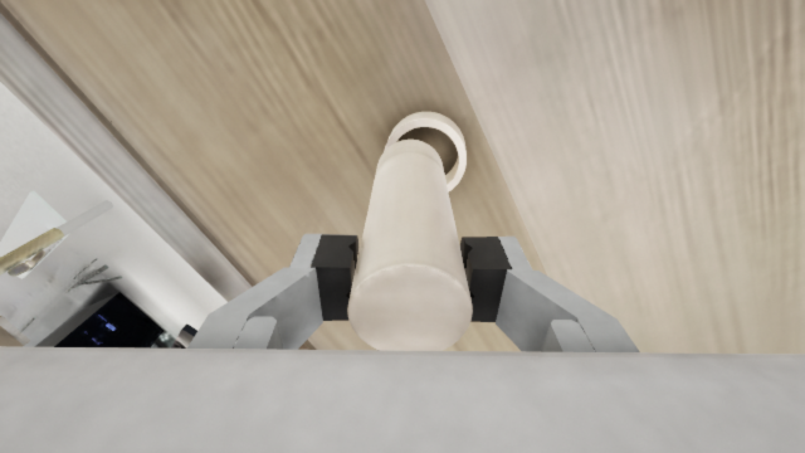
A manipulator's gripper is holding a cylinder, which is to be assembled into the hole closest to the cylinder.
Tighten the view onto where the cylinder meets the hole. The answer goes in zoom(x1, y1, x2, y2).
zoom(220, 70, 570, 420)
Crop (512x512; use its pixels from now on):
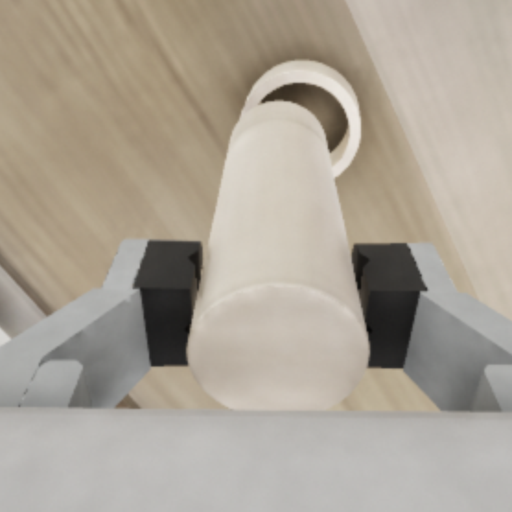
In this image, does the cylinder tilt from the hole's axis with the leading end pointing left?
yes
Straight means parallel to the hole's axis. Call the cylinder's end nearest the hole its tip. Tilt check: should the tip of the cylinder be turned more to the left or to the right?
right
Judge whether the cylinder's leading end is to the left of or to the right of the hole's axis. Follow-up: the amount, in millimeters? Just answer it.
left, 5.8 mm
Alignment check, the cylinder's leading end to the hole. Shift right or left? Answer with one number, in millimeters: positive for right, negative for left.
5.8
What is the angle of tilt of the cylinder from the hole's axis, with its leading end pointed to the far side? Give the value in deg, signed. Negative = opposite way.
1
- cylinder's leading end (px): [277, 147]
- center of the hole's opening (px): [299, 133]
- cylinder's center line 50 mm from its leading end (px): [279, 231]
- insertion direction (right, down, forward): [0.11, -0.51, 0.85]
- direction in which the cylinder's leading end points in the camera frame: [0.01, -0.51, 0.86]
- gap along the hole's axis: 15.1 mm
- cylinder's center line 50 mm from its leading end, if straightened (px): [256, 232]
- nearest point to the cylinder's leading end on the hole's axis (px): [296, 150]
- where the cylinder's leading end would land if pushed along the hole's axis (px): [282, 130]
